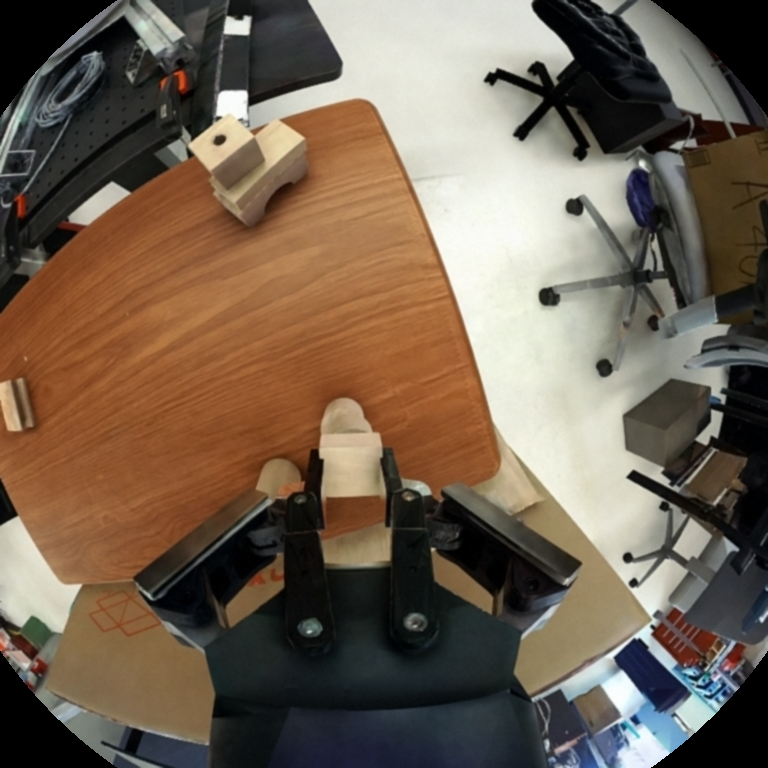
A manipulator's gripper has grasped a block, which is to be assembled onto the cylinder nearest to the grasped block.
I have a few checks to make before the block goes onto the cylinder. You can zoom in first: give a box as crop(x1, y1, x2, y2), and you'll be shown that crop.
crop(300, 420, 410, 530)
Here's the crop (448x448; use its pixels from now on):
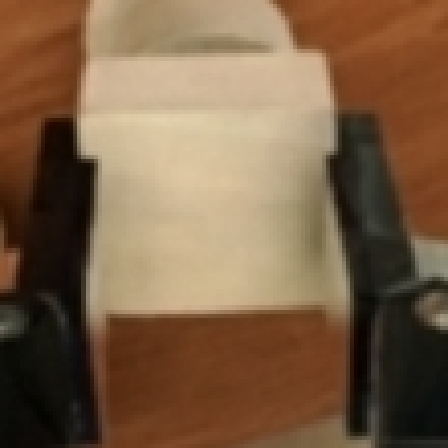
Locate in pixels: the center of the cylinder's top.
[207, 132]
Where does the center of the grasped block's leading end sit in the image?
[209, 153]
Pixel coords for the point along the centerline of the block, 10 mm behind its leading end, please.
[210, 196]
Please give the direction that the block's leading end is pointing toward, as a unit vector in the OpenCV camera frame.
[-0.11, -0.31, 0.94]
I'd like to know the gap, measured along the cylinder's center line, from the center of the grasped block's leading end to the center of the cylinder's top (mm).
8 mm
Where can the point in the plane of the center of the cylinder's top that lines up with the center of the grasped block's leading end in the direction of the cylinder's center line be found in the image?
[208, 132]
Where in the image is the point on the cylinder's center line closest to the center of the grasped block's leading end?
[208, 154]
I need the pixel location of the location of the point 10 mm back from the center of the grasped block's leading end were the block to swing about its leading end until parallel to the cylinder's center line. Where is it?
[211, 184]
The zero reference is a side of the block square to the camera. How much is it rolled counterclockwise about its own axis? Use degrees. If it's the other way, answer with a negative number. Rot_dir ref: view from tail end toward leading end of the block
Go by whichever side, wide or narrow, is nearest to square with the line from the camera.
1
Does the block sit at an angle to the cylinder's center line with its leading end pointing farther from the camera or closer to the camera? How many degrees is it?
Closer, 9°
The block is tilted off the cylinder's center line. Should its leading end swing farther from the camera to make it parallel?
Yes
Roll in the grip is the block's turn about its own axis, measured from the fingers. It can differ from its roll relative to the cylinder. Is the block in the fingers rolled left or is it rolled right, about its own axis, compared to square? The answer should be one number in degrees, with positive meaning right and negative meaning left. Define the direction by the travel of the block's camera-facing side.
-2
